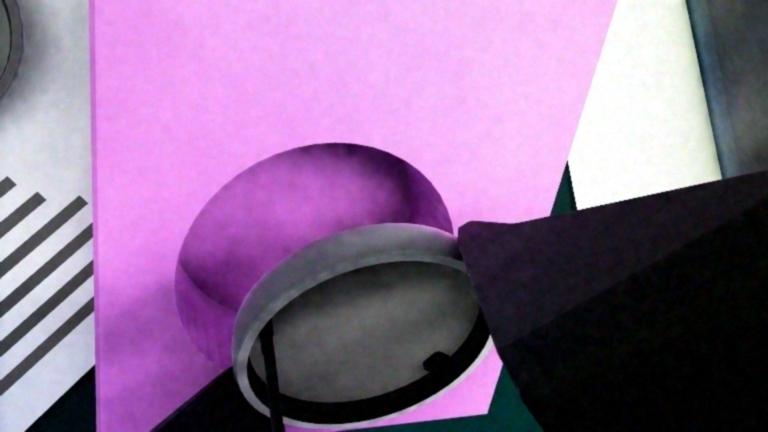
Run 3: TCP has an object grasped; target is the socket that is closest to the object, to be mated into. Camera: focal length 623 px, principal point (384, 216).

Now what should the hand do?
Swing the object's rear end 7 degrees right and 12 degrees toward the camera, pivoting on its leading end. Move the object 4 mm left and 6 mm toward the camera. Then guide it straight in.
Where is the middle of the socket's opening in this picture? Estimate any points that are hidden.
(324, 277)
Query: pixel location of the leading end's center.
(362, 312)
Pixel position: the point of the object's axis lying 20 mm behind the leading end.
(392, 406)
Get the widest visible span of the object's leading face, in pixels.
252 px
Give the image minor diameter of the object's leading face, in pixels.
158 px
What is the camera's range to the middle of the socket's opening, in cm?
11.9 cm
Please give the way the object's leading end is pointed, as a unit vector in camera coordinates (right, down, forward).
[-0.26, -0.64, 0.72]
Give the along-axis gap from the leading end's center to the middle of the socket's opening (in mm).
8 mm
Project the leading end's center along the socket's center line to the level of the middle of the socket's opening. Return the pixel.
(351, 290)
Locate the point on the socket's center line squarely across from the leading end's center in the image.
(334, 299)
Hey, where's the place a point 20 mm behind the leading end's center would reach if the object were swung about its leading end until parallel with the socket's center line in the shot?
(400, 385)
